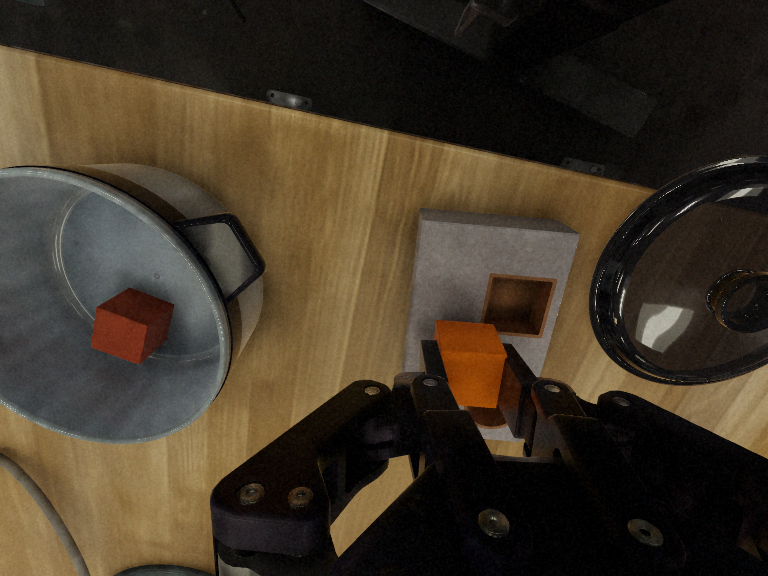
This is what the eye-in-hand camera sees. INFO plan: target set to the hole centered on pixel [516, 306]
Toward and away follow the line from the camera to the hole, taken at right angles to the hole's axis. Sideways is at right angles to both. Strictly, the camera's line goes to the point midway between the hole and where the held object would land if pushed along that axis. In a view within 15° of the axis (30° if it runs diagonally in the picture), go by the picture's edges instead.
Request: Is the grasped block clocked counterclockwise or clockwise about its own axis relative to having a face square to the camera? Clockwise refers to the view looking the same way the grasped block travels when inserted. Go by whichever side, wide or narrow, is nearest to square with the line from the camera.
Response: clockwise

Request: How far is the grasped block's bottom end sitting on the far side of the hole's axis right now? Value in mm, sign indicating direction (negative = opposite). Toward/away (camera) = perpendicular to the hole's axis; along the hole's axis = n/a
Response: 3.5

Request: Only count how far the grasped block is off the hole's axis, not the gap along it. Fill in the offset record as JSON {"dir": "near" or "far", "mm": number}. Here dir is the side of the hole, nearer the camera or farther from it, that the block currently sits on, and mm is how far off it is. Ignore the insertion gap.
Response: {"dir": "far", "mm": 3.5}
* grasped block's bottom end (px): (460, 346)
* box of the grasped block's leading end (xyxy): [429, 319, 493, 372]
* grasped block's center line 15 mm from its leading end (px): (465, 364)
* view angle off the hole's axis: 30 deg
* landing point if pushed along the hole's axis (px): (458, 336)
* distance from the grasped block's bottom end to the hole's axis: 30.6 mm
